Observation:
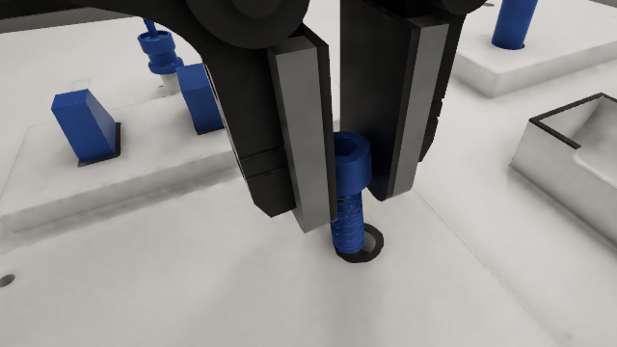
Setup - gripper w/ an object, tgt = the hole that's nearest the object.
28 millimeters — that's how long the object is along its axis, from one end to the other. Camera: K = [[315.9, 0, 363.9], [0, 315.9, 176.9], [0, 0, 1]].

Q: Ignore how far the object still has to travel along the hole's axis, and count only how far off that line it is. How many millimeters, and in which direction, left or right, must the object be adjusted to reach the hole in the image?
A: 2.4 mm, right
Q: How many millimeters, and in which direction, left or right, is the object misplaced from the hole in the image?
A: 2.4 mm, left
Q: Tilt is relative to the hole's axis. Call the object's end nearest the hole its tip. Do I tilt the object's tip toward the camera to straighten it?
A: No.
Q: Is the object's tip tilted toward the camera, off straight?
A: Yes.
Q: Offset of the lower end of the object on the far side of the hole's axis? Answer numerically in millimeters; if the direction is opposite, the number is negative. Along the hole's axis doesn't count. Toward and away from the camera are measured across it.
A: -0.2
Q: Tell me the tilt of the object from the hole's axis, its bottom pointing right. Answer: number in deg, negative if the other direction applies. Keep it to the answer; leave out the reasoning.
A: 2
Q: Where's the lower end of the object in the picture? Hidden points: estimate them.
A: (348, 241)
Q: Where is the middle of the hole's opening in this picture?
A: (358, 241)
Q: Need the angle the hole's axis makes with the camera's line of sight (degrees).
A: 35 deg
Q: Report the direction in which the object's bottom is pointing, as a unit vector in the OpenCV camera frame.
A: [0.03, 0.79, 0.61]
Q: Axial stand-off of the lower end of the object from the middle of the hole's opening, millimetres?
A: 0.6 mm
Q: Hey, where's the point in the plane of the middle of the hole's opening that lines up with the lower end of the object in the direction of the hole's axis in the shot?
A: (349, 242)
